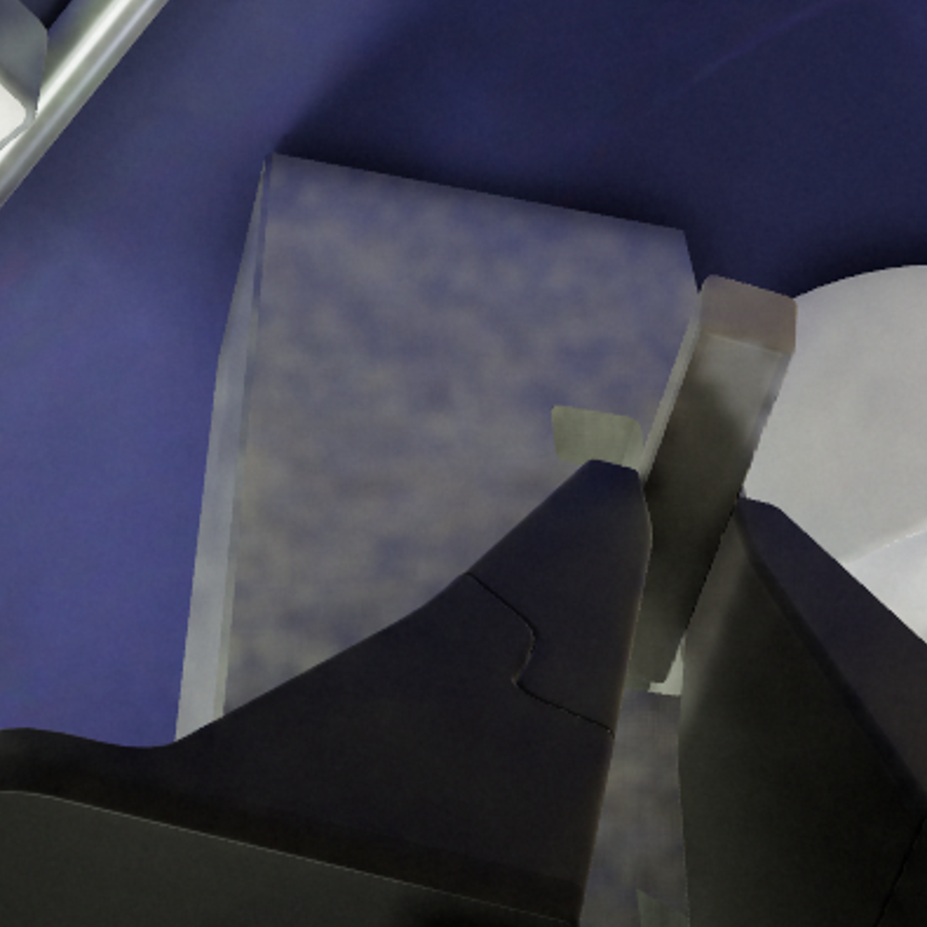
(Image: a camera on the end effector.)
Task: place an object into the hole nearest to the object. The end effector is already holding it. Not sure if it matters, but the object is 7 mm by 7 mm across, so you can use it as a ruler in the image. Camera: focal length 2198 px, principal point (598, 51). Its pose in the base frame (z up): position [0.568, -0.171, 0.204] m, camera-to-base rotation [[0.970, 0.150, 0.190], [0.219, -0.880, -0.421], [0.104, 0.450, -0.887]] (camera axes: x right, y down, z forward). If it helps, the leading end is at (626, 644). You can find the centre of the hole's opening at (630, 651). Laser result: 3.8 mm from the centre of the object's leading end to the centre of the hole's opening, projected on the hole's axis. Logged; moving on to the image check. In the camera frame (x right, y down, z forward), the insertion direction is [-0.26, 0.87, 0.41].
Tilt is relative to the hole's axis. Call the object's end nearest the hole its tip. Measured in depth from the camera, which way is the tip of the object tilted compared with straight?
Away from the camera

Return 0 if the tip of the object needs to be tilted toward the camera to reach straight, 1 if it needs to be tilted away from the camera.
0

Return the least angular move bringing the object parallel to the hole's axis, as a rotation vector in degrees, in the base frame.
[-4, 0, 0]

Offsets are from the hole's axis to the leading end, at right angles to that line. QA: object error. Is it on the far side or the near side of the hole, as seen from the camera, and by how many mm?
Near side, 4 mm
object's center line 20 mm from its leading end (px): (699, 449)

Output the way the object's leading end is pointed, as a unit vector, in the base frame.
[-0.04, -1.00, -0.07]

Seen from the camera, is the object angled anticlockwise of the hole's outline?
No

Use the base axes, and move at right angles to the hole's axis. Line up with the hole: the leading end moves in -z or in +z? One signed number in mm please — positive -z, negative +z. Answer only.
4

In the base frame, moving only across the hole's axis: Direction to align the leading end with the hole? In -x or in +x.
+x

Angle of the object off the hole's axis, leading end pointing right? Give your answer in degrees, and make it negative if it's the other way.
-1
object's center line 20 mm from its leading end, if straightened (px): (698, 437)
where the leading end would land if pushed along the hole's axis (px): (613, 680)
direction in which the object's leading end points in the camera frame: [-0.26, 0.84, 0.48]

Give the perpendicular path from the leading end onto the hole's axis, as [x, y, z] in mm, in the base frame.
[1.8, -0.1, -3.6]
